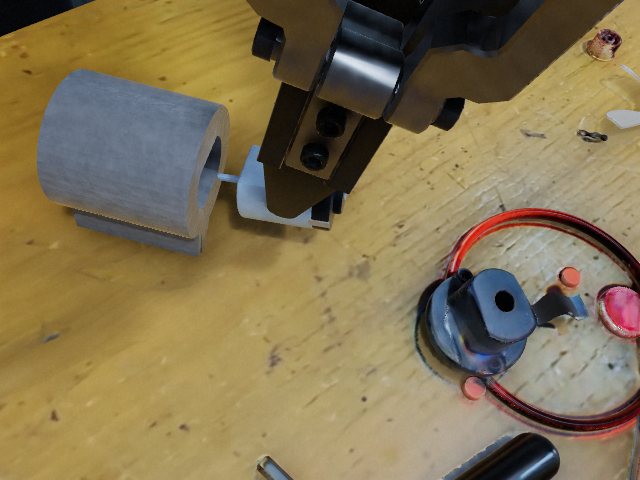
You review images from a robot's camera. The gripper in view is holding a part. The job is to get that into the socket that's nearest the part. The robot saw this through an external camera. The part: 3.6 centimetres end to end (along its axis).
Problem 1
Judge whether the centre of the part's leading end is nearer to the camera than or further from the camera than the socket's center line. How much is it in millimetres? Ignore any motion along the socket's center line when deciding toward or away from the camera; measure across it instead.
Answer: Further, 0.1 mm
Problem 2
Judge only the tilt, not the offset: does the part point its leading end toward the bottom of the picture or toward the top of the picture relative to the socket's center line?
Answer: Down
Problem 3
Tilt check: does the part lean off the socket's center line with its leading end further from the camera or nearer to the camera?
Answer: Further
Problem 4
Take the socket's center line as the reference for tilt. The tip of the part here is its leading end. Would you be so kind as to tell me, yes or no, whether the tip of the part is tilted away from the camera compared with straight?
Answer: Yes
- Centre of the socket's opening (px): [209, 172]
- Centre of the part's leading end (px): [217, 176]
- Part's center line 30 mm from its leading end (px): [323, 193]
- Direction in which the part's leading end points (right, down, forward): [-0.98, -0.17, 0.13]
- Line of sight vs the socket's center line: 77.5°
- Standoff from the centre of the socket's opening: 2.4 mm
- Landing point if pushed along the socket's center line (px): [209, 174]
